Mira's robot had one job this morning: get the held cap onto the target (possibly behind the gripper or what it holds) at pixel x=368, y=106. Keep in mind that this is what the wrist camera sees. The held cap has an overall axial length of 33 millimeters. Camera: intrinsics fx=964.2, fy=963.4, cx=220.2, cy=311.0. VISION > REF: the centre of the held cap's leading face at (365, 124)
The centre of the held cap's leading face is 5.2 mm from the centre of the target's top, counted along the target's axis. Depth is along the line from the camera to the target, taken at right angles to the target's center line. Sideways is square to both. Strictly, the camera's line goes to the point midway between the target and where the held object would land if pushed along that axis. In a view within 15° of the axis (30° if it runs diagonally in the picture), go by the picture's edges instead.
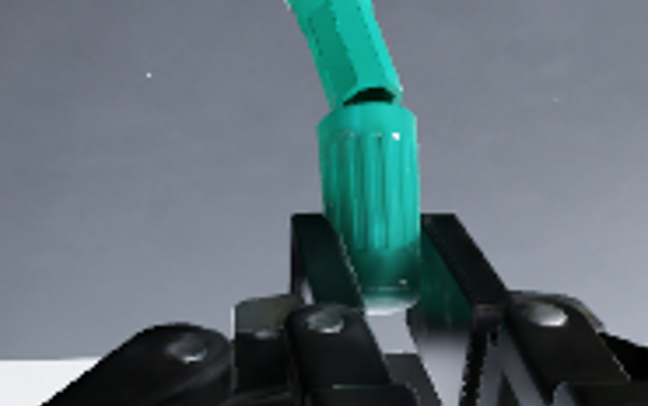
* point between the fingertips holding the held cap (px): (365, 270)
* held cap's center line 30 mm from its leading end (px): (376, 289)
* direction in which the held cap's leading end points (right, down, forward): [-0.02, -0.97, 0.25]
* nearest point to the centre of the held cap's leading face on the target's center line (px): (376, 128)
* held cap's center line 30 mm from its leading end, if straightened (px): (415, 265)
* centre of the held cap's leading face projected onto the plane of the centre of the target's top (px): (357, 102)
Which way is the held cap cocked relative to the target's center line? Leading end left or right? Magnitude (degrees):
right, 14°
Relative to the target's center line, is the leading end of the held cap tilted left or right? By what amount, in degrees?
right, 14°
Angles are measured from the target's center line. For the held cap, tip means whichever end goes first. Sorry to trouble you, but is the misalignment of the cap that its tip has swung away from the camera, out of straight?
No
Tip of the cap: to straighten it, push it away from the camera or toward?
Away
